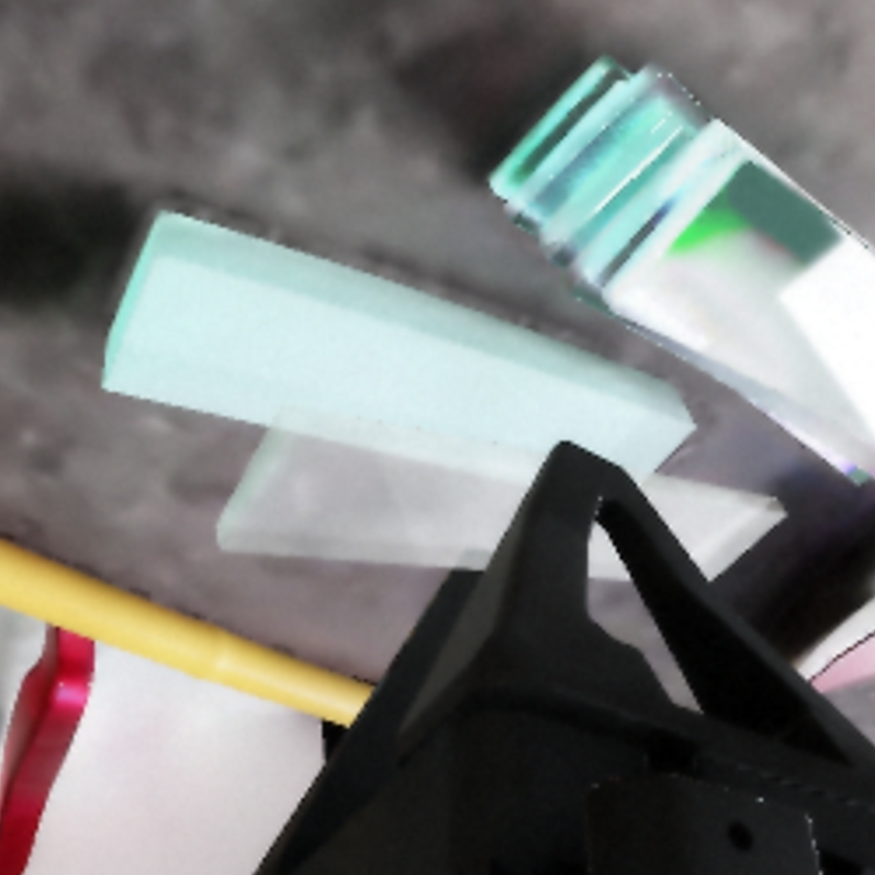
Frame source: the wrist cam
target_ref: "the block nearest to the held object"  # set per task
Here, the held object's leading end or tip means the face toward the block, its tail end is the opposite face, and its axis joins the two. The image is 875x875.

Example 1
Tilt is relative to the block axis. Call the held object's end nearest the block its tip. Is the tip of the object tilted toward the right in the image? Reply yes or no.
no
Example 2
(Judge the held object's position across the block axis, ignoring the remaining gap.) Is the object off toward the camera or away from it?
away
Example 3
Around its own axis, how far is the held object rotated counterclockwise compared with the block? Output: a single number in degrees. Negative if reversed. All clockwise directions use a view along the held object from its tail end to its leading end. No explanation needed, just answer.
0
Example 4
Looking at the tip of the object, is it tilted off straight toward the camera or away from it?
Toward
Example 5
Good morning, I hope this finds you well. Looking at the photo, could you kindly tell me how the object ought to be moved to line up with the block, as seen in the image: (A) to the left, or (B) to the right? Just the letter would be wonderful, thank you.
A
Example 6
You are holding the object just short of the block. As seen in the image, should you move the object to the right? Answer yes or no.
No
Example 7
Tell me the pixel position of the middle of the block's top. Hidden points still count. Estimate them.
(433, 405)
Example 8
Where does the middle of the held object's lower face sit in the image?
(545, 508)
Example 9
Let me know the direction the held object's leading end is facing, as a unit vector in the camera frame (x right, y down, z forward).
[-0.36, -0.81, 0.47]
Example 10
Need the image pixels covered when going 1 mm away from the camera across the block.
3.6
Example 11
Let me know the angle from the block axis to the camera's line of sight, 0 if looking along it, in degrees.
45°
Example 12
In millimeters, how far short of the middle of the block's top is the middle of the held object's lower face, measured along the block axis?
24.2 mm
